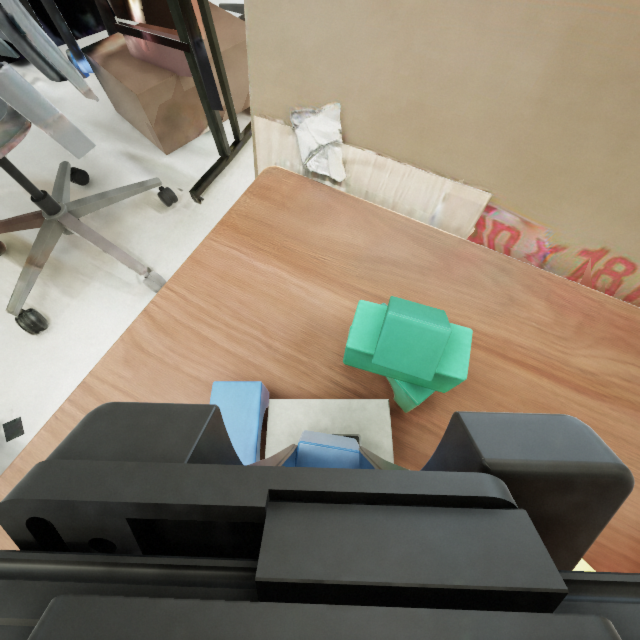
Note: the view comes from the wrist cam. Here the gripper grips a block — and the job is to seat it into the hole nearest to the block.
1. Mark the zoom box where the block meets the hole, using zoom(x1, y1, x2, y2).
zoom(270, 390, 400, 520)
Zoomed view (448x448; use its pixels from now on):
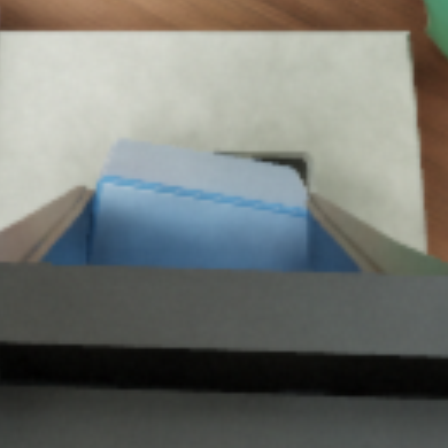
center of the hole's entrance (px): (211, 263)
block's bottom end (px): (191, 248)
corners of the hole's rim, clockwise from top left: (107, 150), (313, 151), (324, 385), (100, 383)
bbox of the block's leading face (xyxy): [81, 135, 299, 365]
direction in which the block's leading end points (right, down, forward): [0.02, 0.16, 0.99]
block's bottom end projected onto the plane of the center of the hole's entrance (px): (191, 249)

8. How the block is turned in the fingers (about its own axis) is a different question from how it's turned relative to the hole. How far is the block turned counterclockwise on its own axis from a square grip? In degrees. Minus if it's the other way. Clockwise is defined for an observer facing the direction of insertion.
-8

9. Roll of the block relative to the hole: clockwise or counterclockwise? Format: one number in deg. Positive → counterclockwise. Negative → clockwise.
-9

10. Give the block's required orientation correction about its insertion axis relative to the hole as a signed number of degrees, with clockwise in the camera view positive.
-9°

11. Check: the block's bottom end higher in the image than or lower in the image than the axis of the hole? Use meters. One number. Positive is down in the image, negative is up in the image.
-0.0020

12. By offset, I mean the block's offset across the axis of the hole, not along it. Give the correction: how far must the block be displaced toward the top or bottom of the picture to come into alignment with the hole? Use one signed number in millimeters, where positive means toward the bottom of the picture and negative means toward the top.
+2.0 mm

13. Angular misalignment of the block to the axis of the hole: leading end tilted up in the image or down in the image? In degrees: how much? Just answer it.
15 deg up

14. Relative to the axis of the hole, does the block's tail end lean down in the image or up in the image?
down
